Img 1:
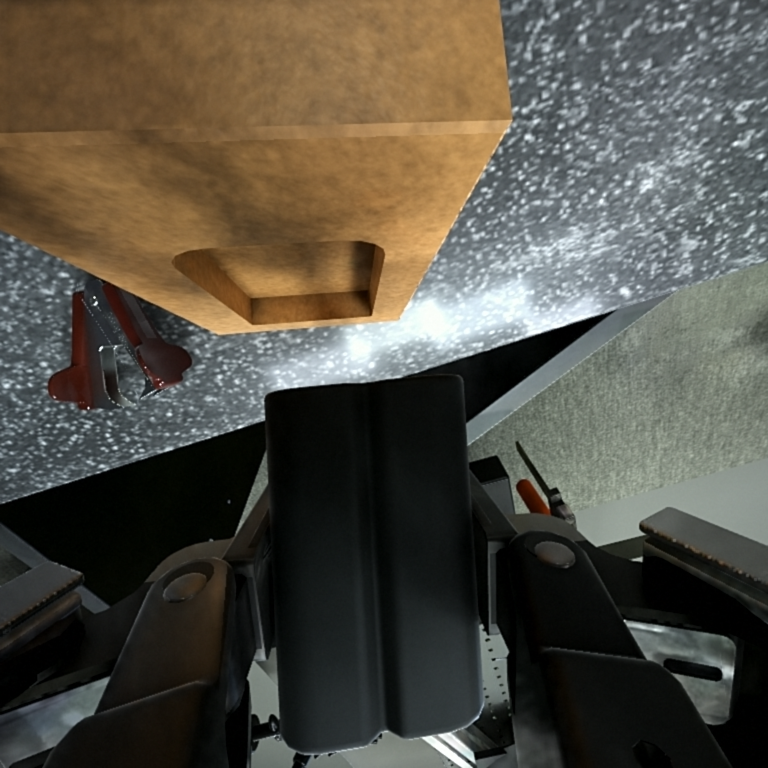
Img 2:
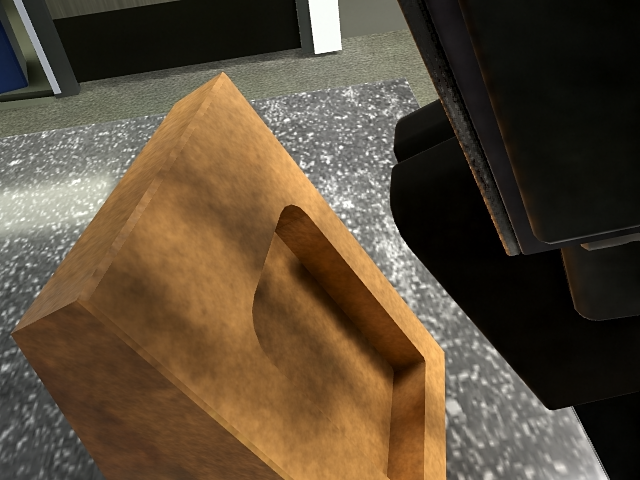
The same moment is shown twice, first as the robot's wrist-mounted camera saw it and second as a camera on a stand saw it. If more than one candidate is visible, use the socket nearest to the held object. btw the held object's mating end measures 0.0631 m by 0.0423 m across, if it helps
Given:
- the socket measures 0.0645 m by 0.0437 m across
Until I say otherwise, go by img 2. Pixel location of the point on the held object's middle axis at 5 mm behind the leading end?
(489, 250)

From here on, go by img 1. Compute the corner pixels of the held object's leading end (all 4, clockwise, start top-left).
(252, 389), (472, 369), (419, 394), (305, 404)

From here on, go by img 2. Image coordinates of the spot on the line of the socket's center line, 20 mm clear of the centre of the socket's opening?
(434, 321)

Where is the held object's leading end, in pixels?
(468, 259)

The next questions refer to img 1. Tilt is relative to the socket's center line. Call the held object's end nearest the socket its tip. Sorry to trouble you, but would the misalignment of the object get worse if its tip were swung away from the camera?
Yes

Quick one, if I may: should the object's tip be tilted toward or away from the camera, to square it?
Toward

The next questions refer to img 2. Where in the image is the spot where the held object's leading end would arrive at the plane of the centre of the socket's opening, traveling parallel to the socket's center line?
(360, 300)

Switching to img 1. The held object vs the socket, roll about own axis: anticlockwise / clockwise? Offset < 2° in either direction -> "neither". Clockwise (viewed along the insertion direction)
neither

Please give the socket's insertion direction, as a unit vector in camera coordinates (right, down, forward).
[-0.10, -0.99, 0.04]

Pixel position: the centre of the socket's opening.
(299, 295)

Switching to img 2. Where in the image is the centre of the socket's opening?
(354, 349)

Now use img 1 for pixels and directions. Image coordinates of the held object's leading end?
(363, 392)

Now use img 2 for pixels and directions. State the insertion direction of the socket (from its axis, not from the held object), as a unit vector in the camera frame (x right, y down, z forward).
[-0.81, 0.37, 0.45]

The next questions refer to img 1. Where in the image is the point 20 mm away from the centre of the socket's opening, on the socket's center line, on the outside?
(306, 366)

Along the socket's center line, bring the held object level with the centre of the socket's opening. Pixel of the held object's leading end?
(354, 291)

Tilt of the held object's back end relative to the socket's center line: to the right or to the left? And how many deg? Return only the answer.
Left, 0.3°

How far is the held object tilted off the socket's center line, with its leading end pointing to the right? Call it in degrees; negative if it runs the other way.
0.3

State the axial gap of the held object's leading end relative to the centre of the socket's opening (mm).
28.7 mm
